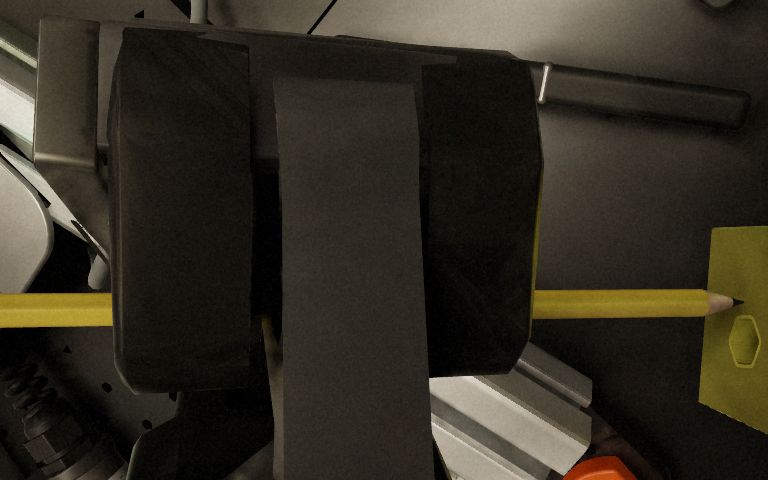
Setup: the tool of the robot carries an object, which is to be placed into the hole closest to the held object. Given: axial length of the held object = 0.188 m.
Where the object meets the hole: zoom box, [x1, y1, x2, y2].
[588, 210, 768, 390]
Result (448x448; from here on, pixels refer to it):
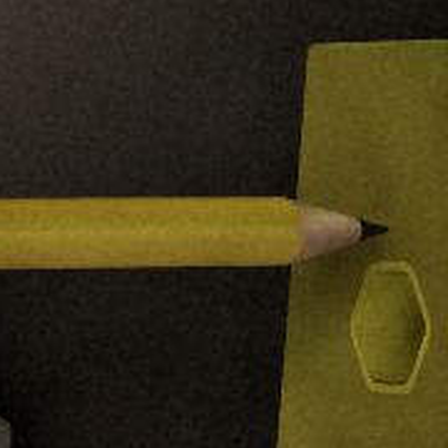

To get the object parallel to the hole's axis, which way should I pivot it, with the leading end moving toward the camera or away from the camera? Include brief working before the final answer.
If it were straight, the object would be seen about 60° from end-on
It's seen about 50° from end-on
Its back end leans 60 - 50 = 10° toward the camera, so its leading end points away from the camera
So: toward

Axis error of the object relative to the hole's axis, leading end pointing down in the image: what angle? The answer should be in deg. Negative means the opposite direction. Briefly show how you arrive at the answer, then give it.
Leading end at x=386, y=229
30 mm back along its center line: x=117, y=232
If it were straight, that would be at x=91, y=206
The difference has a component of 25.4 px down in the image
At about 10.23 px/mm, that's 25.4 / 10.23 = 2.5 mm
Its back end leans asin(2.5 / 30) = 5° that way, so its leading end points up in the image
So: -5

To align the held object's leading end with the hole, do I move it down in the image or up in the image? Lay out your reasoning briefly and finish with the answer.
Leading end at x=386, y=229, hole at x=388, y=327
Gap along the axis ≈ 0.3 mm
Pushed straight in, it lands at x=389, y=229
Its miss has a component of 97.1 px up in the image
Scale that way ≈ 10.07 px/mm
Offset = 97.1 / 10.07 = 9.6 mm
So: down

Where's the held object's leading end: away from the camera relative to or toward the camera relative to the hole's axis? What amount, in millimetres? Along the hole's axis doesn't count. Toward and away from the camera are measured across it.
away, 0.5 mm
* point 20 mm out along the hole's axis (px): x=191, y=312
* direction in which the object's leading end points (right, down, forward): [0.98, 0.01, 0.21]
